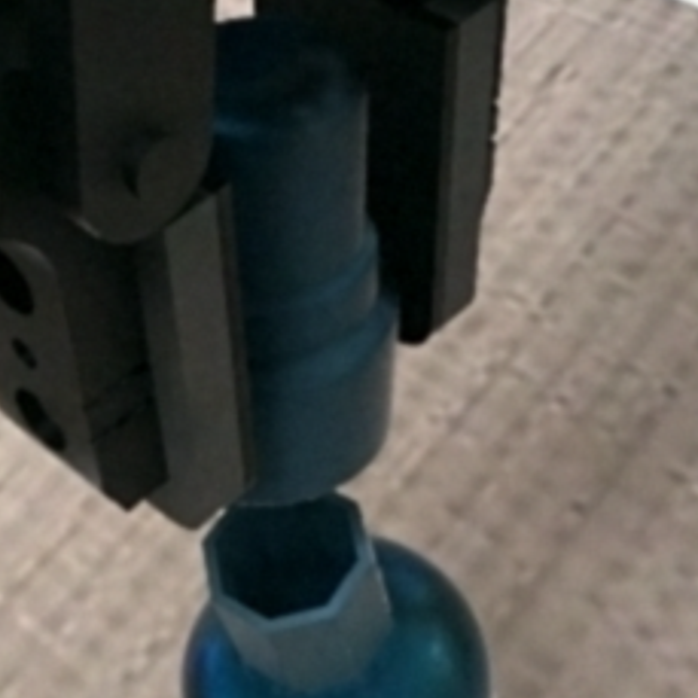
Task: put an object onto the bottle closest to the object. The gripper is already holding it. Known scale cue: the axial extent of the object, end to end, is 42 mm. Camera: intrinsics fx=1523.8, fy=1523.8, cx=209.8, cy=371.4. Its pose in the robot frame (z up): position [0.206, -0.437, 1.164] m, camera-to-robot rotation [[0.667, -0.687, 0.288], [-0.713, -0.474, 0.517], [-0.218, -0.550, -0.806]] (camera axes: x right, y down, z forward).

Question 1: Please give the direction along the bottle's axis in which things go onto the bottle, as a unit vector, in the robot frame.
[0.00, 0.00, -1.00]

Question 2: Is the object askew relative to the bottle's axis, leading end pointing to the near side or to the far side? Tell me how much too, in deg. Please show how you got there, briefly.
Leading end at (267, 417)
30 mm back along its center line: (251, 185)
If it were straight, that would be at (200, 230)
The difference has a component of 29.8 px to the far side
At about 8.8 px/mm, that's 29.8 / 8.8 = 3.4 mm
Its top leans asin(3.4 / 30) = 7° that way, so its leading end points to the near side
So: near side, 7°

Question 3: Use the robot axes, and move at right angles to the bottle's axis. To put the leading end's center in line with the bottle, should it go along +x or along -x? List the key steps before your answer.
Move right ≈ -3.1 mm, along [0.86, -0.51, 0.00]
Move to the far side ≈ -5.1 mm, along [0.51, 0.86, 0.00]
x: -3.1 × 0.86 + -5.1 × 0.51 = -5.3 mm
So: -x

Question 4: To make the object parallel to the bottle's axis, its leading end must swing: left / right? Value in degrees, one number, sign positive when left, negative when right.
-10

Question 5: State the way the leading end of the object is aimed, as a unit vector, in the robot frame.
[-0.21, 0.00, -0.98]

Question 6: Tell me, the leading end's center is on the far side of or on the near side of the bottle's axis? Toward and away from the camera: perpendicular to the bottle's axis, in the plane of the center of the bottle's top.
far side

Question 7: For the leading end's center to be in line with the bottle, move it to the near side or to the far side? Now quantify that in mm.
near side, 5.1 mm

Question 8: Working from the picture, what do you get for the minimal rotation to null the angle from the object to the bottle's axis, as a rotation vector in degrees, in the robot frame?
[0, -12, 0]
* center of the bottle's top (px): (285, 551)

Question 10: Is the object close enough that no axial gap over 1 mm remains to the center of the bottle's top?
no
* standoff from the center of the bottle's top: 17.7 mm
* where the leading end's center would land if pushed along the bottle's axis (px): (298, 502)
